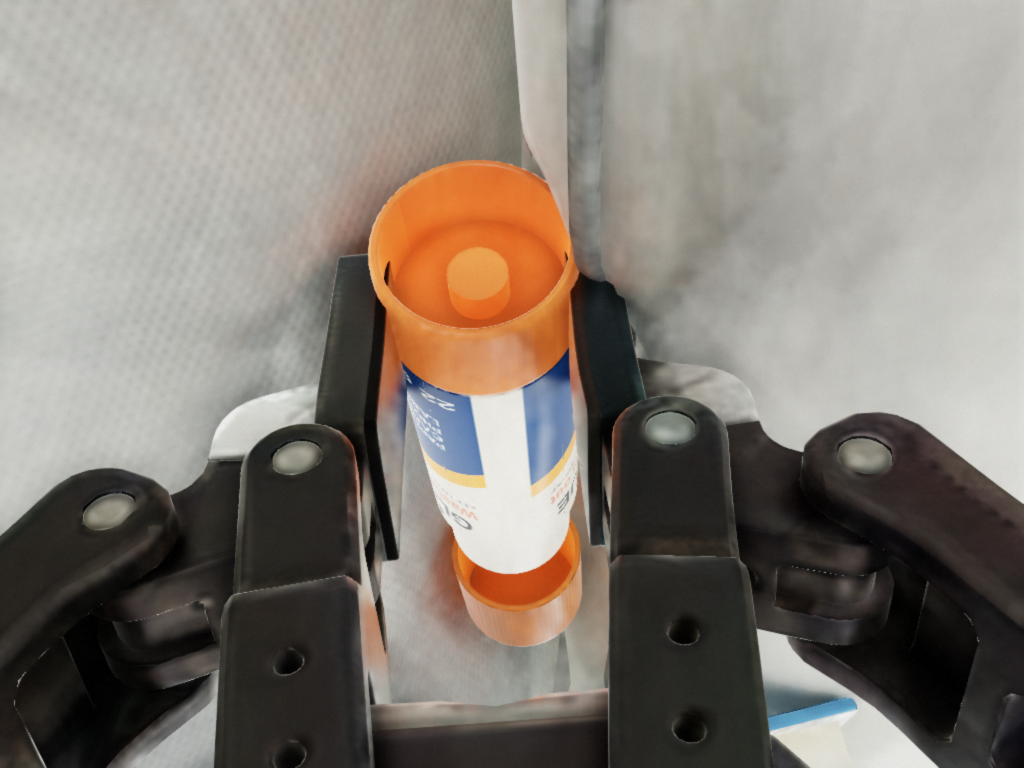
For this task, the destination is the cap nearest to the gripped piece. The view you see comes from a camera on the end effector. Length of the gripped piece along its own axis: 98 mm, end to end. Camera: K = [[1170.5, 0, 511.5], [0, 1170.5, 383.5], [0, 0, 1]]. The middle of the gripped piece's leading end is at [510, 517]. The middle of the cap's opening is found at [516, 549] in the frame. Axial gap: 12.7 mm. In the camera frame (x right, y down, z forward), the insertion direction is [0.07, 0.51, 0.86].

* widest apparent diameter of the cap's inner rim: 118 px
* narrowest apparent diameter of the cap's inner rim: 108 px
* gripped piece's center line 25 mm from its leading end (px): [504, 468]
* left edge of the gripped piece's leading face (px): [452, 526]
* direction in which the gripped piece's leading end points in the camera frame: [0.05, 0.45, 0.89]
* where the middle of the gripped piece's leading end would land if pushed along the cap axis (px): [514, 542]
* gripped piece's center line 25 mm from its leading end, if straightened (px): [500, 459]
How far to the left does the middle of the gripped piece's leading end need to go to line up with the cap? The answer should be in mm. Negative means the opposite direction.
0
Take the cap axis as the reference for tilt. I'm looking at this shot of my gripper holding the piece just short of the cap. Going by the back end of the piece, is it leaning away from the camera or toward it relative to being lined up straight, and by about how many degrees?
Toward the camera, 4°
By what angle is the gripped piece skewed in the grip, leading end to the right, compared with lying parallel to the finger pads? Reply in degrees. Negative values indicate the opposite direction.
1
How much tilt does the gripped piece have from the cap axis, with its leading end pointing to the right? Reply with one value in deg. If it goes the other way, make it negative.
-1
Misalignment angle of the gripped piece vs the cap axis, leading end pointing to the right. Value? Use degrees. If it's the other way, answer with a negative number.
-1
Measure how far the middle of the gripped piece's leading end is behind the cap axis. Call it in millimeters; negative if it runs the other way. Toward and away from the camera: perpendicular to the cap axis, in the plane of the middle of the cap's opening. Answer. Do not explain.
2
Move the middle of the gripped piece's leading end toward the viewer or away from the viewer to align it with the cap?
toward
